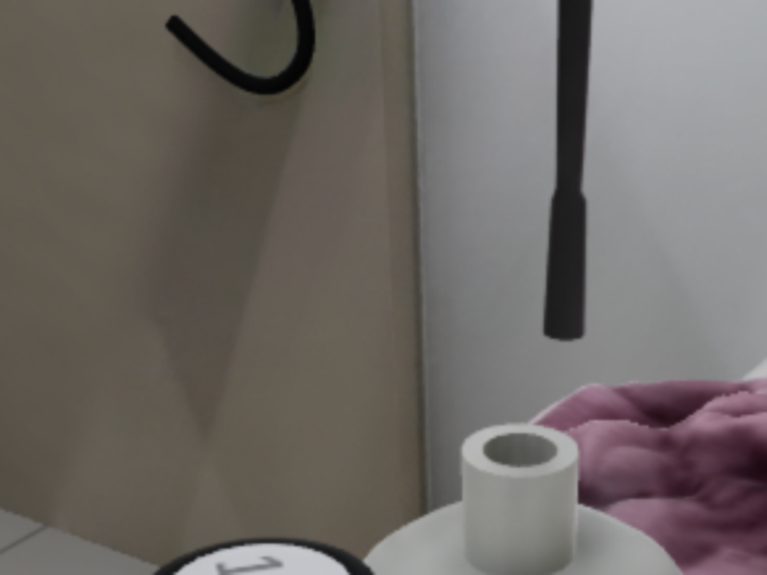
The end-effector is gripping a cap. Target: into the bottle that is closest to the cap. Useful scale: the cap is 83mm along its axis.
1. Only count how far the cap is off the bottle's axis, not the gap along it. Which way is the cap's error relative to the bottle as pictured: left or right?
Right
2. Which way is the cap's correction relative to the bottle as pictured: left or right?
Left
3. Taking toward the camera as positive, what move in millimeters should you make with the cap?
1 mm
